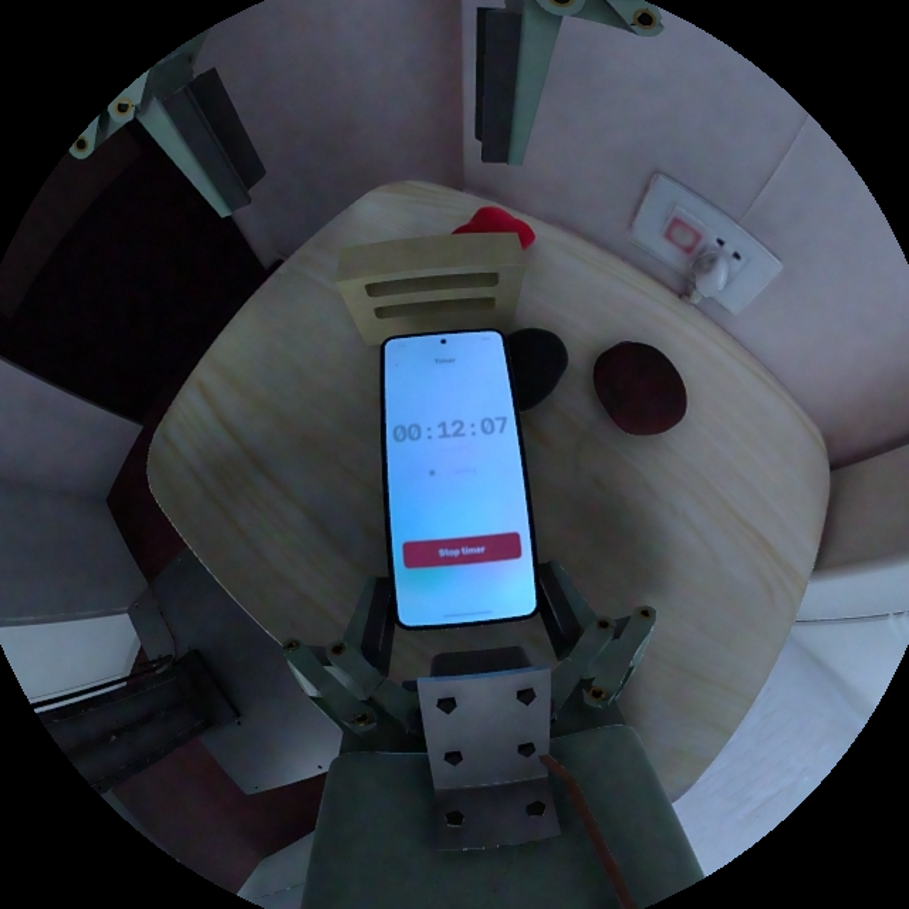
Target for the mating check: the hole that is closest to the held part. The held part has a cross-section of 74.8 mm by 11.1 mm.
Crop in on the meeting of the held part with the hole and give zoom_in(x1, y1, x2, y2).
zoom_in(120, 170, 660, 710)
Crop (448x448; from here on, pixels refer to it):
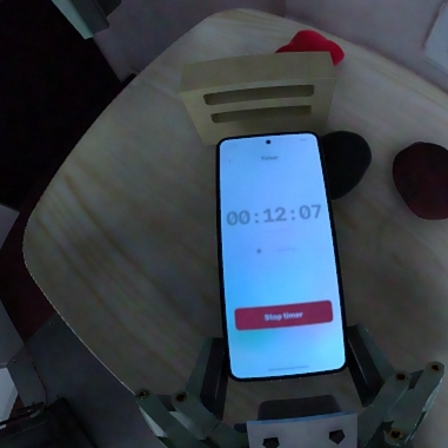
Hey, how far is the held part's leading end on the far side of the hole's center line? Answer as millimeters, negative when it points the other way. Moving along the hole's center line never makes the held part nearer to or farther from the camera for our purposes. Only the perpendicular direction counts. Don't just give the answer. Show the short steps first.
Leading end at (267, 136), hole at (261, 113)
Gap along the axis ≈ 21.5 mm
Pushed straight in, it lands at (265, 113)
Its miss has a component of 0.1 px further from the camera
Scale that way ≈ 0.78 px/mm
Offset = 0.1 / 0.78 = 0.1 mm
Final answer: 0.1
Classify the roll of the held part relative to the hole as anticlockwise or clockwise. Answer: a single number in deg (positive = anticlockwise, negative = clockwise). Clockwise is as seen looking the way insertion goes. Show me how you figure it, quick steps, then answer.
Across its leading end, its midline runs from (222, 140) to (313, 133)
Matched to the hole, that would run from (222, 141) to (313, 132)
So it's rolled about 1° clockwise
Final answer: -1
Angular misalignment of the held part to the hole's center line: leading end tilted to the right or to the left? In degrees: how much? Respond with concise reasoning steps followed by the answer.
Leading end at (267, 136)
50 mm back along its center line: (273, 199)
If it were straight, that would be at (272, 200)
The difference has a component of 0.7 px to the right
At about 1.53 px/mm, that's 0.7 / 1.53 = 0.5 mm
Its tail end leans asin(0.5 / 50) = 1° that way, so its leading end points to the left
Final answer: Left, 1°
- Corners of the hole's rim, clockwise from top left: (209, 114), (312, 105), (310, 115), (213, 123)
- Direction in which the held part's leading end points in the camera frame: [-0.09, -0.97, 0.24]
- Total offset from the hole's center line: 3.6 mm
